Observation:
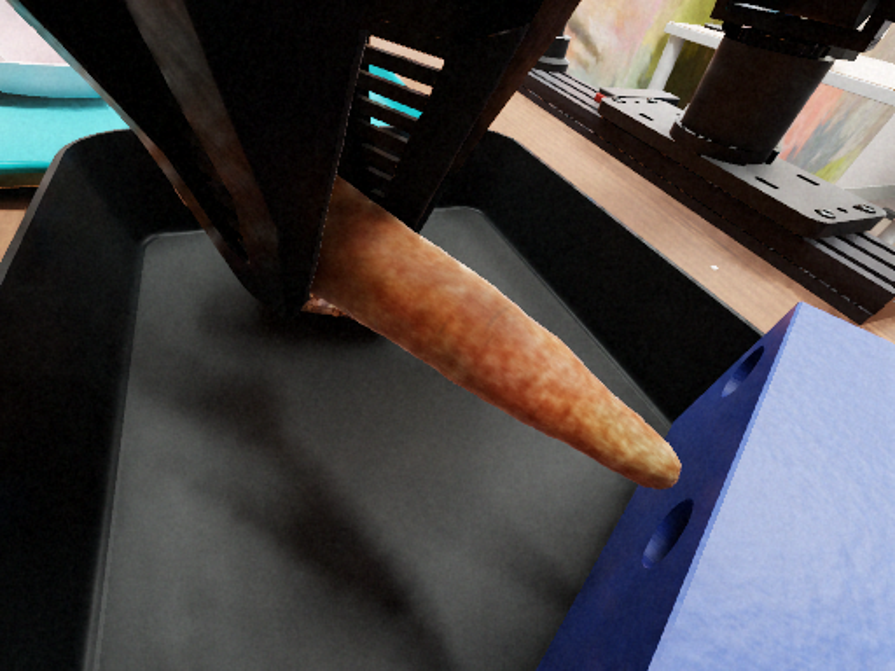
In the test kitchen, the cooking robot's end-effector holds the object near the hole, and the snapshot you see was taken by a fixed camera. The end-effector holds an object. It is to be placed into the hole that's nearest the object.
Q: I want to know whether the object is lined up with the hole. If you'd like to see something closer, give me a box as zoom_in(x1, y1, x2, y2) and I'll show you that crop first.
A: zoom_in(430, 280, 800, 650)
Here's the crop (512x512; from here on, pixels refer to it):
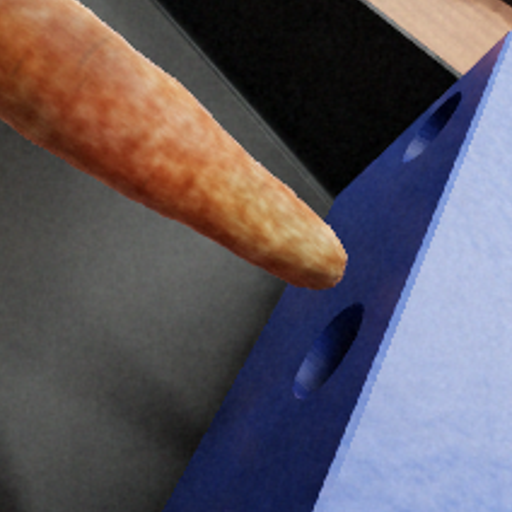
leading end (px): (342, 278)
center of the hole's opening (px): (327, 350)
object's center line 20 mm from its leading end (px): (195, 177)
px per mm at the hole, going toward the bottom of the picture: 8.4
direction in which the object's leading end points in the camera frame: [0.79, 0.55, -0.28]
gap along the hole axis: 3.2 mm
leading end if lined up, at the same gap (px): (302, 331)
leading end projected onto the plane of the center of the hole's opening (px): (368, 297)
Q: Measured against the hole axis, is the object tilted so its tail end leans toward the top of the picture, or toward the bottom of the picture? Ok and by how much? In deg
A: 0°
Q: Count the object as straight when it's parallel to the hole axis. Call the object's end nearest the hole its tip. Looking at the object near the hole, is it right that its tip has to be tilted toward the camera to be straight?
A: Yes
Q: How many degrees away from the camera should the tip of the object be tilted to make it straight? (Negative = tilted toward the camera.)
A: -7°
